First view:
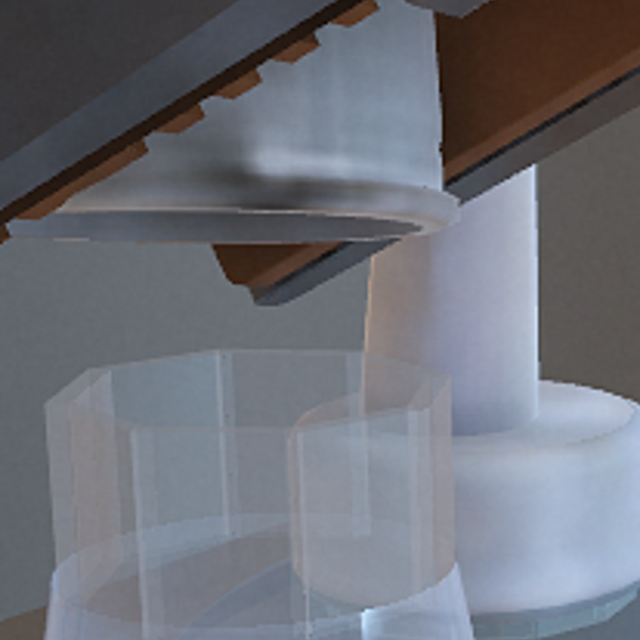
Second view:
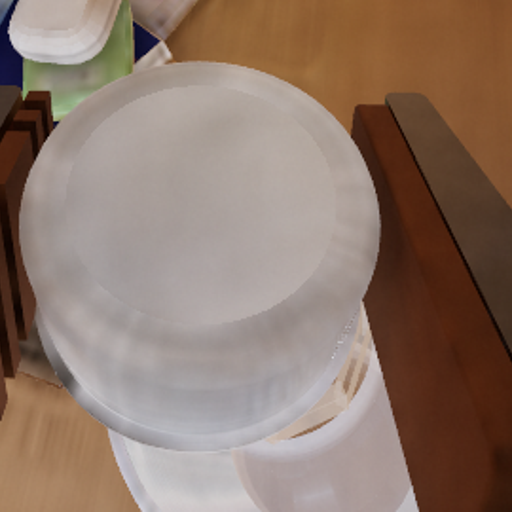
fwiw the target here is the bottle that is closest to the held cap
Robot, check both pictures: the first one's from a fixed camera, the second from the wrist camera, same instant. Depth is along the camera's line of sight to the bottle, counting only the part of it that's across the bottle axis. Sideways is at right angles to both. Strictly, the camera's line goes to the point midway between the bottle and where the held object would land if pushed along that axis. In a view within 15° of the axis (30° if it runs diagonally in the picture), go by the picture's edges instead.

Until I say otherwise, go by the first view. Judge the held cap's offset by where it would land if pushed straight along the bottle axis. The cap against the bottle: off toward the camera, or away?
toward the camera
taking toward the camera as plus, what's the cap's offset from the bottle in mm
+3.3 mm
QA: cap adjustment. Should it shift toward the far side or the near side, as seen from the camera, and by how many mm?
Far side, 3.3 mm
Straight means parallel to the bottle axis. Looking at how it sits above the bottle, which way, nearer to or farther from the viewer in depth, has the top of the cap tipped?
Away from the viewer
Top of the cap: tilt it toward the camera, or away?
Toward
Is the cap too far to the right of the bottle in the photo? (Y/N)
N
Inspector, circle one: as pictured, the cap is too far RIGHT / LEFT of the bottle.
Left
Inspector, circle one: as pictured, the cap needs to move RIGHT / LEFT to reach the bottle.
Right
